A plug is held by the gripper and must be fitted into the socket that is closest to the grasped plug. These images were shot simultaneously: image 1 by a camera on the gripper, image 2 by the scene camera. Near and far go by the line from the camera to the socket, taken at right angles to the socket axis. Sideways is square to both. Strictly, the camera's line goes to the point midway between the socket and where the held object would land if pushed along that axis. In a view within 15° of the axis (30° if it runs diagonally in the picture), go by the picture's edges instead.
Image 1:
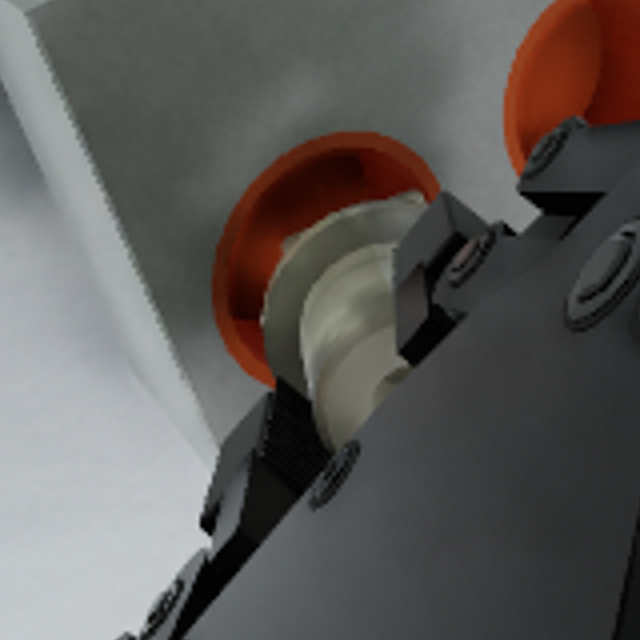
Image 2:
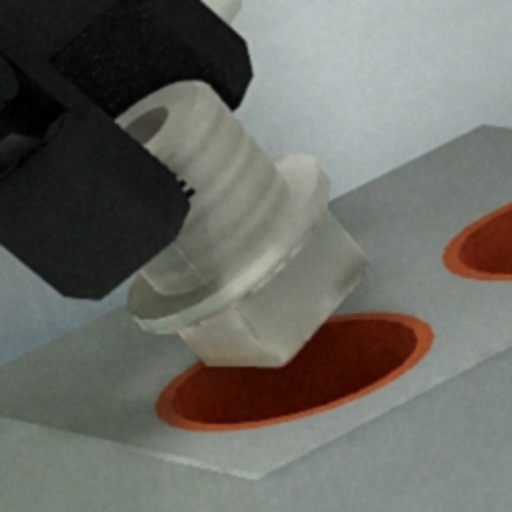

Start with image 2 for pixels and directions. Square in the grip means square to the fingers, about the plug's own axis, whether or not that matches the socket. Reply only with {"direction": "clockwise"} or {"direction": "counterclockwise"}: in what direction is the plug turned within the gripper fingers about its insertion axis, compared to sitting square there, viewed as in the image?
{"direction": "clockwise"}
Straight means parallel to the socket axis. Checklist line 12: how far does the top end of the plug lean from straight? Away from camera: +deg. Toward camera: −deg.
-5°
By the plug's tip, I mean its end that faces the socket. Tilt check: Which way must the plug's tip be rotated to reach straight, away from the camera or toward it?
The tip must be rotated 5° toward the camera.
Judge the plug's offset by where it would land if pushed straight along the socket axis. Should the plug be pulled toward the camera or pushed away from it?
pulled
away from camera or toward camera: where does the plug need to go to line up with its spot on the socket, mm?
toward camera, 0.7 mm
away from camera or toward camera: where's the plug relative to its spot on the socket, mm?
away from camera, 0.7 mm
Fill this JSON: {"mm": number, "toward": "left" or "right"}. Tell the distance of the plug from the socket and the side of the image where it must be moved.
{"mm": 1.4, "toward": "left"}
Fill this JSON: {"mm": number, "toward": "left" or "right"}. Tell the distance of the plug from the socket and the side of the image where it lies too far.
{"mm": 1.4, "toward": "right"}
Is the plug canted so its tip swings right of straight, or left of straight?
Right
